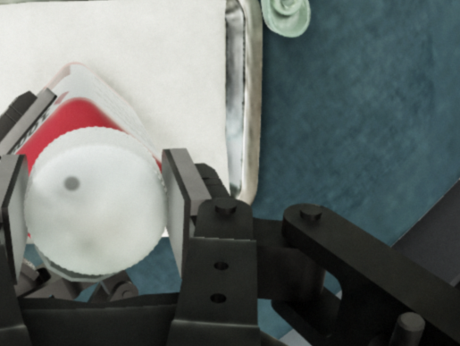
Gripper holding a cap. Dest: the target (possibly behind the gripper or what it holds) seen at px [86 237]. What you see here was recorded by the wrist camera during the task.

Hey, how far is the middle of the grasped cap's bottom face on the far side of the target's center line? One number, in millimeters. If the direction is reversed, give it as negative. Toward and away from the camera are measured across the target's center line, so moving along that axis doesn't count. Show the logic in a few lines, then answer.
Leading end at [95, 190], target at [86, 237]
Gap along the axis ≈ 5.5 mm
Pushed straight on, it lands at [94, 184]
Its miss has a component of 52.2 px nearer to the camera
Scale that way ≈ 2.85 px/mm
Offset = 52.2 / 2.85 = 18.3 mm
Answer: -18.3
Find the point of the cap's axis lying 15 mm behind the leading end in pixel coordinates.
[96, 210]
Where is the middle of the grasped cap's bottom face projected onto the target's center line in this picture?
[87, 244]
